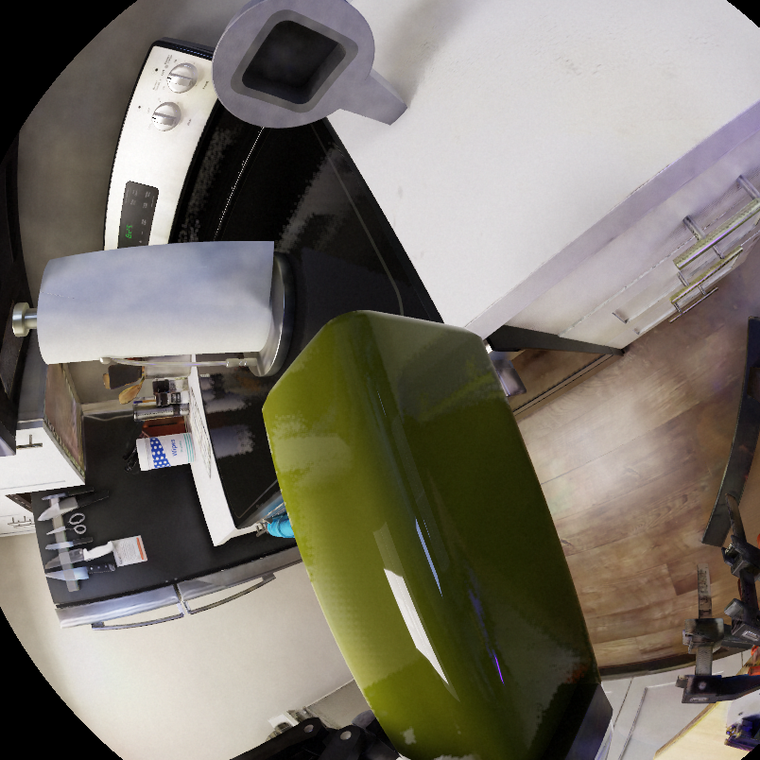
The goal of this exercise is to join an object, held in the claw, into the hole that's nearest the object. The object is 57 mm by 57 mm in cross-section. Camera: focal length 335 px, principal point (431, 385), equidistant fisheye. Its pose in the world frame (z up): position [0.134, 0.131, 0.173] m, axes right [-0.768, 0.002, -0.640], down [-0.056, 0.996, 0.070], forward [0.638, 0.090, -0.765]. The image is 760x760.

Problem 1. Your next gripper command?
Swing the object's tail end 4° away from the viewer, pivoting on its leading end. Move the object 0.4 cm toward the viewer. Then push it straight in.
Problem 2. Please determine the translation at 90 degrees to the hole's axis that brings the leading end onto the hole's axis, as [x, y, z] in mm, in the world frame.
[-2.3, -1.1, 2.5]
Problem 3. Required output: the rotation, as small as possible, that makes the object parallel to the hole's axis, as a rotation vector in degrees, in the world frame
[-3, -1, -3]
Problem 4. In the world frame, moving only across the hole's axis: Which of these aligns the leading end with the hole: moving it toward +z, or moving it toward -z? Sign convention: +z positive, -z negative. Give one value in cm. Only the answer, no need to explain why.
0.3
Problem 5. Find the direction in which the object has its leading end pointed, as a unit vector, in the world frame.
[0.47, -0.88, -0.05]
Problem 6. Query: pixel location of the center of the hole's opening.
(293, 64)
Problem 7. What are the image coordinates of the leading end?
(367, 365)
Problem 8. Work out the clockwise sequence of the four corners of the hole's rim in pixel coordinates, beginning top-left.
(281, 16), (351, 49), (305, 107), (237, 84)
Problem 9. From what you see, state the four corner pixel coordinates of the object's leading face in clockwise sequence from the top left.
(339, 302), (481, 329), (382, 396), (258, 402)
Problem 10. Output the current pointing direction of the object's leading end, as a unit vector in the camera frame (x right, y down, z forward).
[-0.33, -0.91, 0.26]
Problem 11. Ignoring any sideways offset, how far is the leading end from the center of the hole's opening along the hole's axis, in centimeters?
Hard to tell from this far: probably 21.8 to 24.7 cm. A closer look would help.
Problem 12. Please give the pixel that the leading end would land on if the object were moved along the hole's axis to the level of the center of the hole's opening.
(294, 68)
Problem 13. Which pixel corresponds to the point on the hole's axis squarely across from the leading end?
(366, 361)
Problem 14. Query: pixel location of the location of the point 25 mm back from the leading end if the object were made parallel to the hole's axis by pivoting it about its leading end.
(392, 442)
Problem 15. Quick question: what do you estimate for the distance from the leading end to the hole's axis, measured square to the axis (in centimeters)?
0.4
